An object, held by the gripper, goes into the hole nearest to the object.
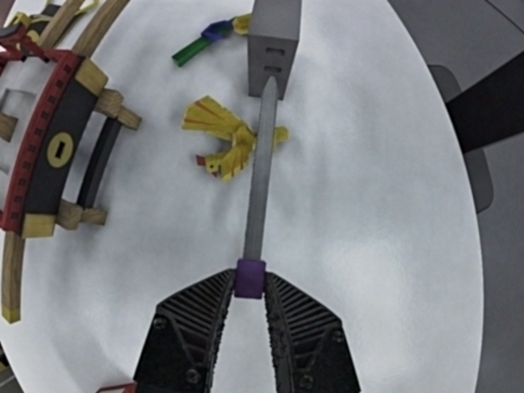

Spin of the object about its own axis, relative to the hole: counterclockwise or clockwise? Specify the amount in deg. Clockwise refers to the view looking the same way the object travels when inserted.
Hard to tell from this view: somewhere between 11° clockwise and 17° counterclockwise. A closer look or another angle would help.

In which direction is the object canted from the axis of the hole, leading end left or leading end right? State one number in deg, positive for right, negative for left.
0

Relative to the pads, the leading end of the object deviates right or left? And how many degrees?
0°

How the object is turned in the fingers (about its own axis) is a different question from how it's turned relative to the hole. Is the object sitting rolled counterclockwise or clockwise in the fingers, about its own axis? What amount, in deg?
Hard to tell from this view: somewhere between 12° clockwise and 16° counterclockwise. I'd look again from closer, or from another side.

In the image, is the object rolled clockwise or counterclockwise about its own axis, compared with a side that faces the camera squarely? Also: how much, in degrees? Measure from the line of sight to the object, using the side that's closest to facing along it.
Hard to tell from this view: somewhere between 23° clockwise and 5° counterclockwise. I'd look again from closer, or from another side.

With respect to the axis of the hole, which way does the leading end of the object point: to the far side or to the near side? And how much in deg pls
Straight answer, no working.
Far side, 3°

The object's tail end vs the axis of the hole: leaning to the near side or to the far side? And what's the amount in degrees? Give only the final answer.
Near side, 3°
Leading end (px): [272, 77]
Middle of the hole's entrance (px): [272, 69]
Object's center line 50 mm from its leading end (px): [263, 147]
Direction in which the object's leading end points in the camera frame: [0.11, -0.98, 0.13]
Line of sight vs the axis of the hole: 56°
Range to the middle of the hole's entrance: 16.9 cm
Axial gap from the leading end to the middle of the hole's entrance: 4 mm
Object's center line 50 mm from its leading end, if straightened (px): [263, 148]
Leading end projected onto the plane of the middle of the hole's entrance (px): [272, 72]
